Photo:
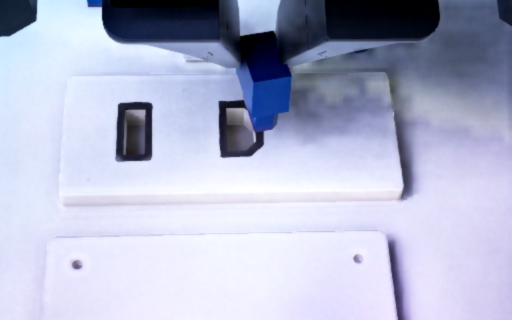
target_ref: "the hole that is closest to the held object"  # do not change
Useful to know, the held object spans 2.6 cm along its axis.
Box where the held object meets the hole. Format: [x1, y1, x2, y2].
[130, 0, 330, 200]
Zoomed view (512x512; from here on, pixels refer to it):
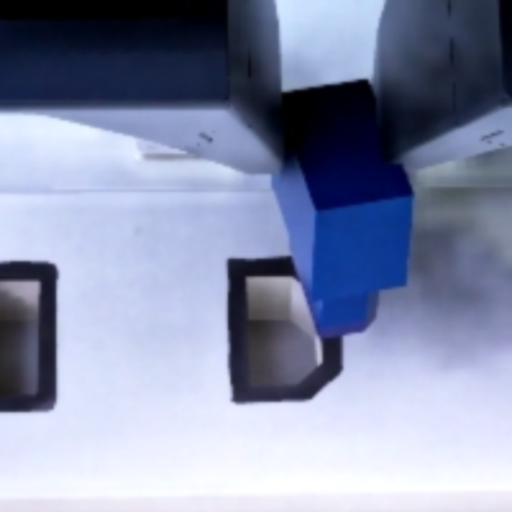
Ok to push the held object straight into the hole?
No. Swing the held object's rear end 8° to the near side, pivoting on its lower end. Shift the held object 6.2 mm left and 5.0 mm to the far side. Then guide it straight in.
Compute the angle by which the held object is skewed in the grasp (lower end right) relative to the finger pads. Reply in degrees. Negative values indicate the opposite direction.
0
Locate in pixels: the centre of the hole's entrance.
(284, 328)
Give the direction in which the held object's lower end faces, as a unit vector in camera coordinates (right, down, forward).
[-0.04, 0.64, 0.77]
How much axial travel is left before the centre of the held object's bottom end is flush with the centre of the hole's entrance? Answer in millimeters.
17.9 mm
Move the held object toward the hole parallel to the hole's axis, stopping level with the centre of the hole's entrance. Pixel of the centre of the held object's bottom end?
(328, 361)
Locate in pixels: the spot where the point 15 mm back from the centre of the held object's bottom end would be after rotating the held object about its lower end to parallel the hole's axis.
(339, 218)
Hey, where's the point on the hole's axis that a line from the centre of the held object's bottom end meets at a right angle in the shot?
(288, 252)
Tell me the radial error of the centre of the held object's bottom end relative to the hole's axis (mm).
8.0
